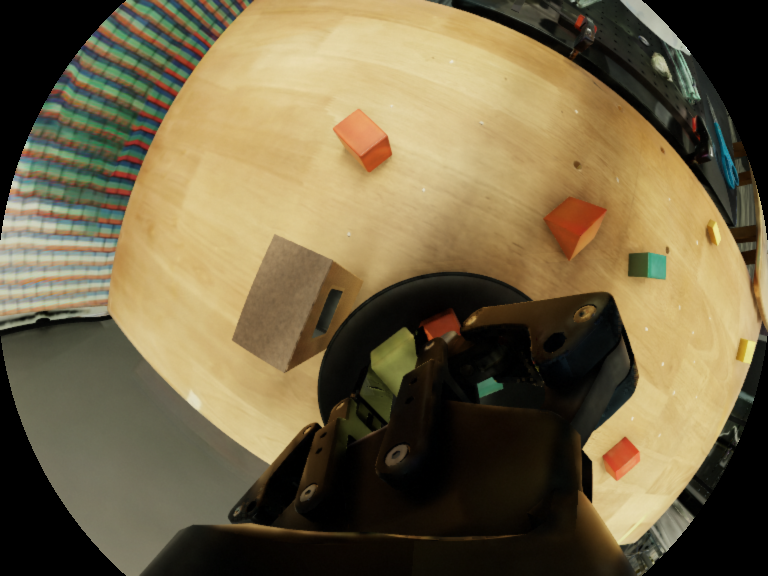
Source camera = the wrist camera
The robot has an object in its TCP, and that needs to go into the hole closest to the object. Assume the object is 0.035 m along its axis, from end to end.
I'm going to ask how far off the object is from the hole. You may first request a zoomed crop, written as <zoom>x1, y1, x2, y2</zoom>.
<zoom>290, 250, 460, 420</zoom>
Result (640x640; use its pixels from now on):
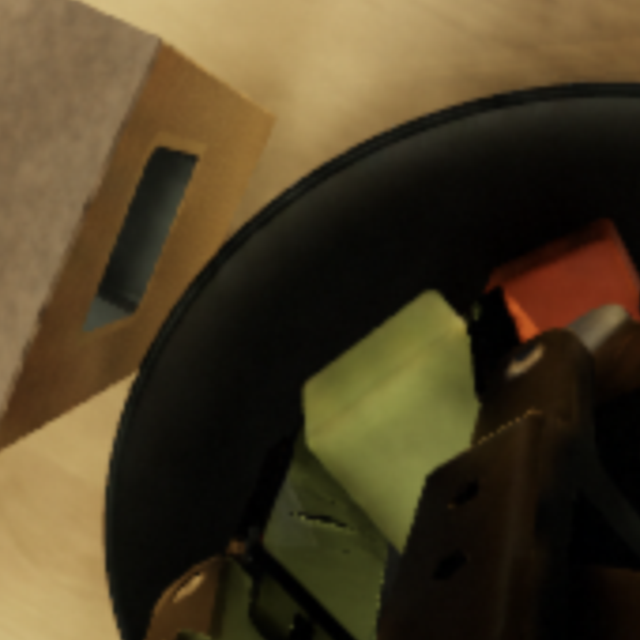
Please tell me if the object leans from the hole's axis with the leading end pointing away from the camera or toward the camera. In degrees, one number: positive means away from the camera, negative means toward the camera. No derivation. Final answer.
-14.0
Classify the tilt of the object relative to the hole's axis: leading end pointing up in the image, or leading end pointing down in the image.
up
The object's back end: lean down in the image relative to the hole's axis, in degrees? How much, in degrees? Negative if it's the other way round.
+23.5
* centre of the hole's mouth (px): (143, 239)
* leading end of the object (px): (371, 358)
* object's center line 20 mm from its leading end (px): (453, 451)
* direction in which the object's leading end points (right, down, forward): [-0.64, -0.77, -0.08]
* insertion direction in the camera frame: [-0.91, -0.41, 0.08]
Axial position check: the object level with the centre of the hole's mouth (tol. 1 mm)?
no
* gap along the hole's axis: 39 mm
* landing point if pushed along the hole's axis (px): (139, 248)
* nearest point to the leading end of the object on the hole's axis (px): (375, 349)
